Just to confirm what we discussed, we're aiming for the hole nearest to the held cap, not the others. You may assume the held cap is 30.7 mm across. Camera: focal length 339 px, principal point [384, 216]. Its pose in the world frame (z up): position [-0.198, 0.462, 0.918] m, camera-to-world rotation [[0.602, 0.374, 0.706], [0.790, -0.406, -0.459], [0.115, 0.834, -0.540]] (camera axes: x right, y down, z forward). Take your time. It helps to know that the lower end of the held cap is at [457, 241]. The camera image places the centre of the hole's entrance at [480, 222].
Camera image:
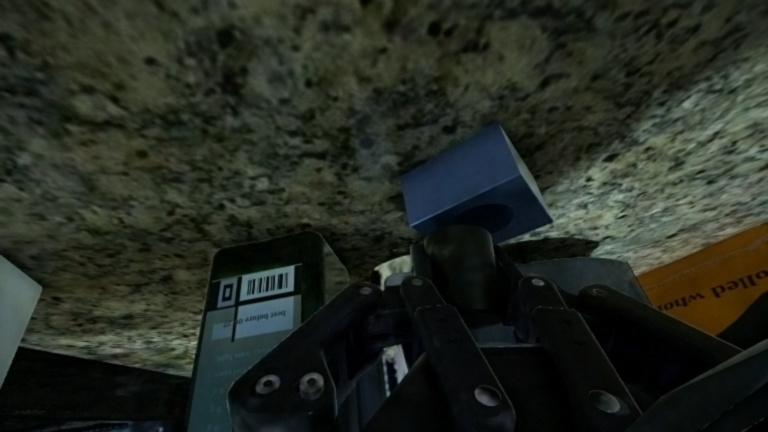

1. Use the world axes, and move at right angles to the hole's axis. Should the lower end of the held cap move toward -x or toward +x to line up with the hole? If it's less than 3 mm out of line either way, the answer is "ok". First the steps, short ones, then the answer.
Move to the right ≈ 12.8 mm, along [0.30, 0.95, 0.00]
Move further from the camera ≈ 2.9 mm, along [0.95, -0.30, 0.00]
x: 12.8 × 0.3 + 2.9 × 0.95 = 6.6 mm
Answer: +x
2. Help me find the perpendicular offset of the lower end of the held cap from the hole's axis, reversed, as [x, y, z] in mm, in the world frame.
[6.7, 11.3, 0.0]
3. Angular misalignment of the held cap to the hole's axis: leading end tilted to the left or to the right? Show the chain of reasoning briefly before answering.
Leading end at [457, 241]
30 mm back along its center line: [464, 304]
If it were straight, that would be at [473, 303]
The difference has a component of 9.7 px to the left
At about 2.4 px/mm, that's 9.7 / 2.4 = 4.0 mm
Its rear end leans asin(4.0 / 30) = 8° that way, so its leading end points to the right
Answer: Right
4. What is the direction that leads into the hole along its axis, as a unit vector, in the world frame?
[0.00, 0.00, -1.00]
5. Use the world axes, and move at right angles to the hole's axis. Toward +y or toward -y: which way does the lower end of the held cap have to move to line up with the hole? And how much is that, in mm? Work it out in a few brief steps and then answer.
Move to the right ≈ 12.8 mm, along [0.30, 0.95, 0.00]
Move further from the camera ≈ 2.9 mm, along [0.95, -0.30, 0.00]
y: 12.8 × 0.95 + 2.9 × -0.3 = 11.3 mm
Answer: 11.3 mm +y
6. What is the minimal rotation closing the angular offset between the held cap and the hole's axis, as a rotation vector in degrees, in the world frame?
[-7, 3, 0]
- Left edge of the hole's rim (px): [448, 231]
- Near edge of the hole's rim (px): [477, 206]
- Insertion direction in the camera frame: [-0.12, -0.83, 0.54]
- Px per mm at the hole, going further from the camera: 1.0
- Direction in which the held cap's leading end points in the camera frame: [0.02, -0.86, 0.52]
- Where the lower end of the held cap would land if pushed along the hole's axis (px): [453, 227]
